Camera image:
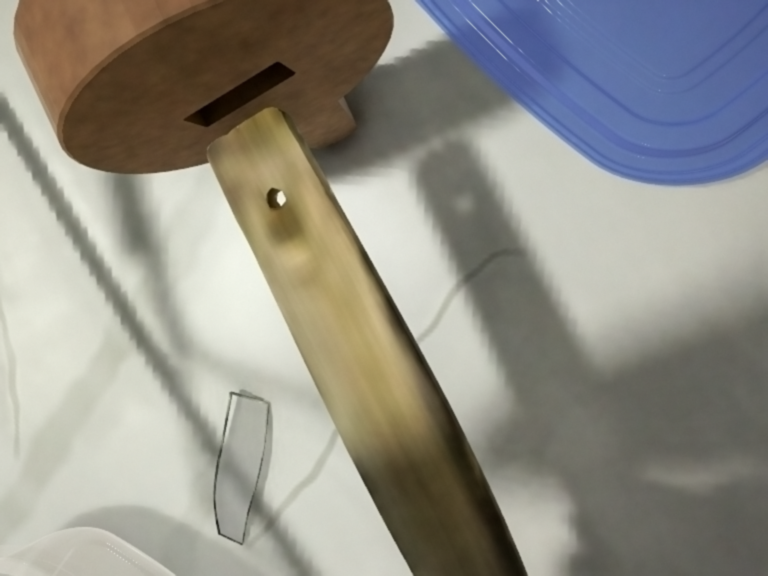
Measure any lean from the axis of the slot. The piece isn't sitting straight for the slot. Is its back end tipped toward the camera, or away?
Away

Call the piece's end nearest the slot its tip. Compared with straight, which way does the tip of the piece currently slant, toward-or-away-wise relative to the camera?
Toward the camera

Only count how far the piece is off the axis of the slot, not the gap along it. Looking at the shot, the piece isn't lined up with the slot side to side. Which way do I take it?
Right

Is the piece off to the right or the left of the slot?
It's off to the left.

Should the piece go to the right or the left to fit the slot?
It should go to the right.
